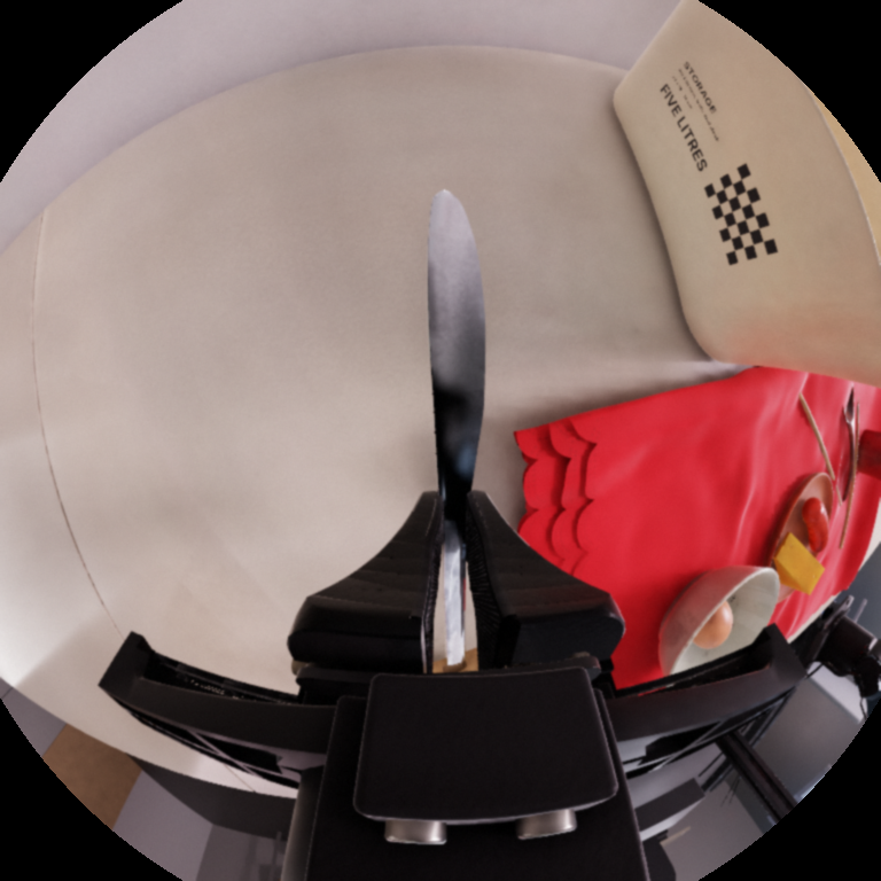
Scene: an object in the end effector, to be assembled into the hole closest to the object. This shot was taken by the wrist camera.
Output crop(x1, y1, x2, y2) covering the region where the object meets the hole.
crop(390, 610, 510, 730)
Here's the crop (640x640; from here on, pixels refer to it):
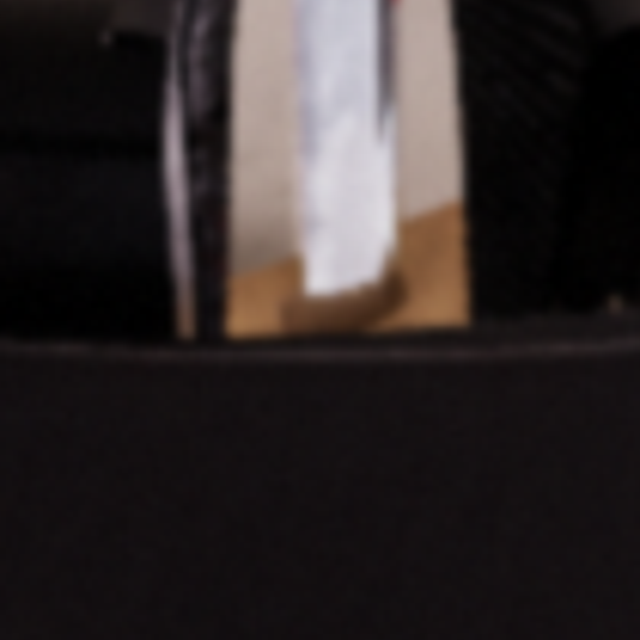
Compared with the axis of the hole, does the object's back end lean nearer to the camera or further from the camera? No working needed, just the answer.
further
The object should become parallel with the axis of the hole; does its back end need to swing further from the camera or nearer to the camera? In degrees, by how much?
nearer, 12°
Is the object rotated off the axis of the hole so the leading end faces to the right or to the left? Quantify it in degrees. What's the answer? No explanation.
left, 1°
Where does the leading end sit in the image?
(349, 279)
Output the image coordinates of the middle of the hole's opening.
(342, 302)
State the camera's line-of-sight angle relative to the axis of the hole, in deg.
15°
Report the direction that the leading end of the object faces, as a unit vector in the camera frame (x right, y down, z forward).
[0.03, 0.90, 0.44]
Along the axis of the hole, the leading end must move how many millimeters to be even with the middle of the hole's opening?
Hard to tell from nearly end-on: probably 0 to 8 mm. A look from the side would help.
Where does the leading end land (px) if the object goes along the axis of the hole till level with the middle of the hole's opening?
(349, 288)
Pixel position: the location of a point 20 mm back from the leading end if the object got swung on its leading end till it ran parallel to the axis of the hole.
(346, 226)
